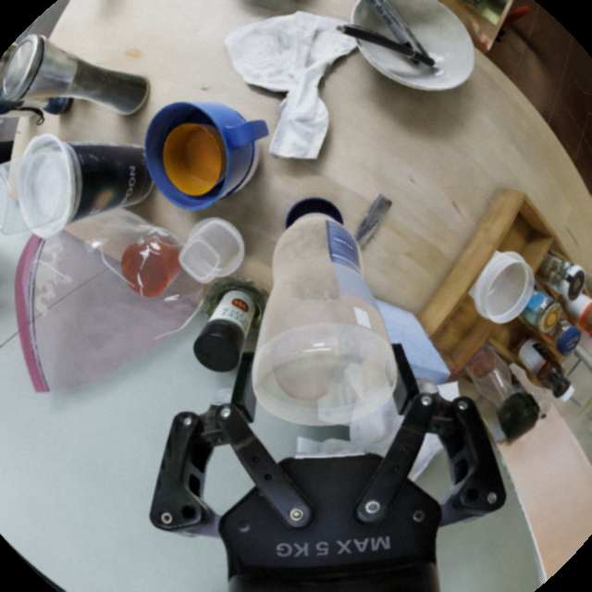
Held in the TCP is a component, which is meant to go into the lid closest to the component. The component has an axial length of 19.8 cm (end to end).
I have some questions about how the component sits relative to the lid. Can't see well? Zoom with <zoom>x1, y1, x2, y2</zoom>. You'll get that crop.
<zoom>160, 120, 460, 420</zoom>
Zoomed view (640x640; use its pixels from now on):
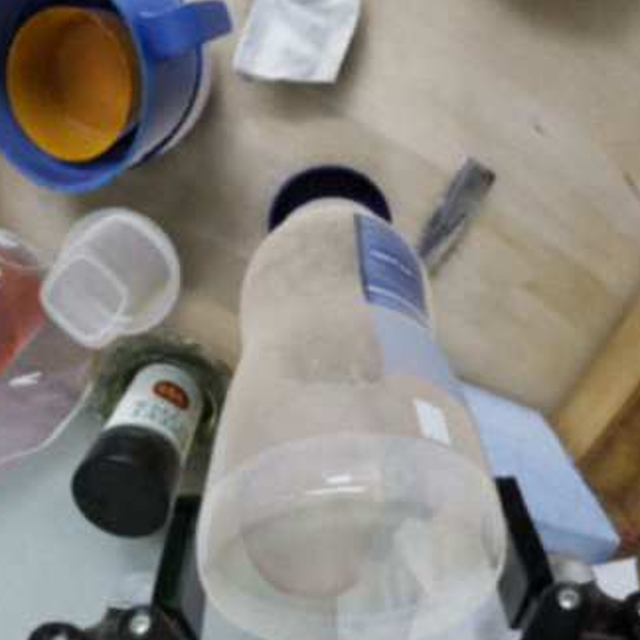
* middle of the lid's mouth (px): (329, 226)
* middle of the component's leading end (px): (332, 252)
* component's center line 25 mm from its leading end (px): (334, 273)
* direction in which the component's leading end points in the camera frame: [0.03, -0.61, 0.79]
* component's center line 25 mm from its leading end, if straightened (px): (333, 264)
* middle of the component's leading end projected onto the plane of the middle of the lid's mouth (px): (331, 248)

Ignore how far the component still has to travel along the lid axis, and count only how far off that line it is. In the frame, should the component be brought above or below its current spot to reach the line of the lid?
Above

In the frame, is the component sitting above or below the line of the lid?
Below

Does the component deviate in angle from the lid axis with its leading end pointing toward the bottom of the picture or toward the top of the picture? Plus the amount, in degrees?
up, 12 degrees

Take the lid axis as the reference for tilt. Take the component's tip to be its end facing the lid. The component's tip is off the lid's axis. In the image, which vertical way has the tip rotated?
Up

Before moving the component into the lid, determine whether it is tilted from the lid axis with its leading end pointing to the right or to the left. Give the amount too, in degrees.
left, 1 degree
